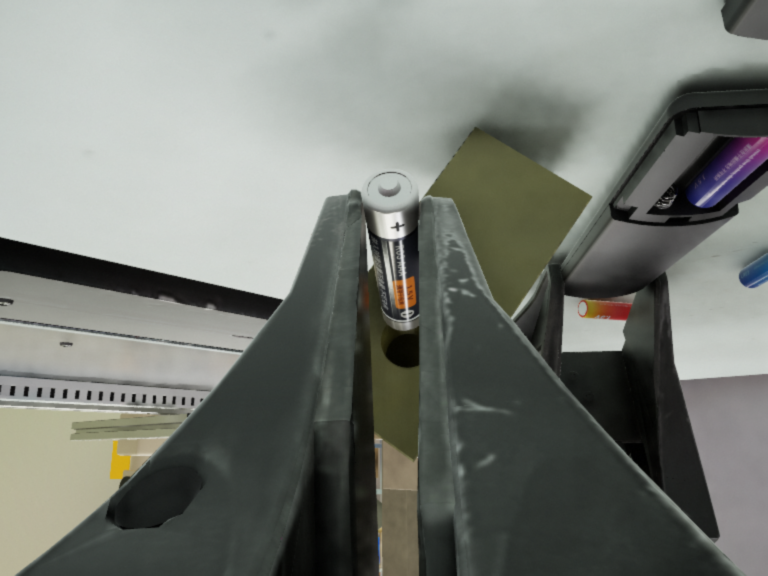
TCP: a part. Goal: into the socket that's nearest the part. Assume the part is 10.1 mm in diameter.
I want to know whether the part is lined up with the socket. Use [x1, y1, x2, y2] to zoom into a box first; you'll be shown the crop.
[280, 200, 510, 430]
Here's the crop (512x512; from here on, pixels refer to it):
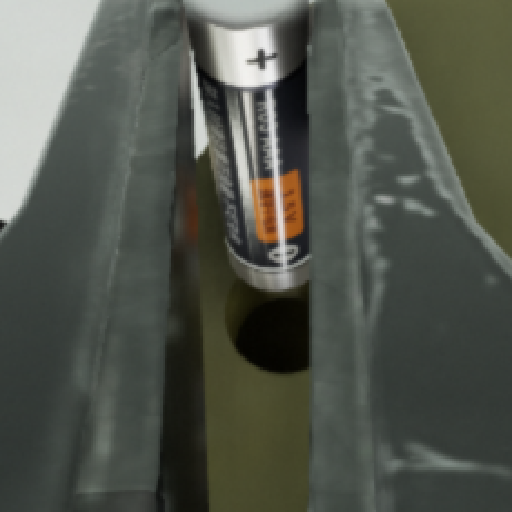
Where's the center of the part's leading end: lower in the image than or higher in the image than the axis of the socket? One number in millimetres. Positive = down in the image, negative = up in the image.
-6
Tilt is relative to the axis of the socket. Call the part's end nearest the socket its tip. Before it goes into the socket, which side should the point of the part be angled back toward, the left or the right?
It should be angled back toward the left.
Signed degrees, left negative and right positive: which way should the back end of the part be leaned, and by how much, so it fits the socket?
+2.3°
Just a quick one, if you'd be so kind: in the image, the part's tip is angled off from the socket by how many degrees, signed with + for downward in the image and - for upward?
+18.4°
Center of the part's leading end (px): (277, 251)
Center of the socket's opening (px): (283, 313)
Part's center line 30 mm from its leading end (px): (255, 73)
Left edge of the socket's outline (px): (224, 314)
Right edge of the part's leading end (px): (325, 250)
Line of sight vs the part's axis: 30.9°
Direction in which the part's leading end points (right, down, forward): [0.09, 0.54, 0.83]
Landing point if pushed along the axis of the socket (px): (278, 262)
